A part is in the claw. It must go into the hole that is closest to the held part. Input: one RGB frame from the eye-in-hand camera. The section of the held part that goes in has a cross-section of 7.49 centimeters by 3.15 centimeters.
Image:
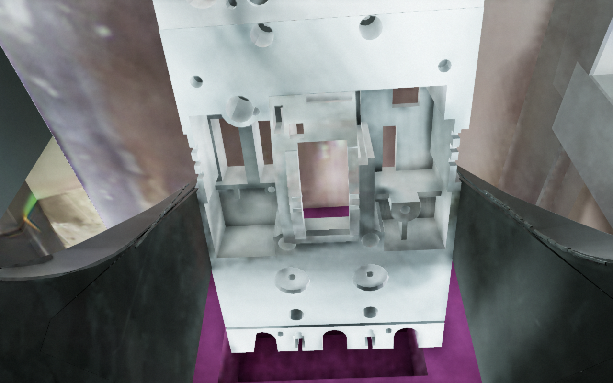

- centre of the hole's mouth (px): (320, 336)
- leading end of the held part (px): (334, 316)
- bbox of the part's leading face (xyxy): [231, 285, 441, 352]
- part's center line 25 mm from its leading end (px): (331, 267)
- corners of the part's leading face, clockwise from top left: (243, 291), (424, 285), (441, 346), (231, 352)
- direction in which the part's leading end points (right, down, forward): [0.07, 0.84, 0.53]
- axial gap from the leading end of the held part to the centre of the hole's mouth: 8.9 mm
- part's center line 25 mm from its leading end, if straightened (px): (331, 280)
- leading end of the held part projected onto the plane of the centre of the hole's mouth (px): (334, 328)
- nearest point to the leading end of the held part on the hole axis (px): (319, 324)

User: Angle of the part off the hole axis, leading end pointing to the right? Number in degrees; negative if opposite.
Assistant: -1

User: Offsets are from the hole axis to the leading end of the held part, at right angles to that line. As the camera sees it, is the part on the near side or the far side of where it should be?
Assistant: the far side

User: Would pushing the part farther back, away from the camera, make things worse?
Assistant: Yes

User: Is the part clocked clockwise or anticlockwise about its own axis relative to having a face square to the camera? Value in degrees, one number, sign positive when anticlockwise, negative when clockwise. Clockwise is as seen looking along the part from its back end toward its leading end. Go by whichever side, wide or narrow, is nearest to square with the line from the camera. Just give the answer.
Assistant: -1

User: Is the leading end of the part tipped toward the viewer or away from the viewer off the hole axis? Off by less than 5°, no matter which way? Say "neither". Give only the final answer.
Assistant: toward
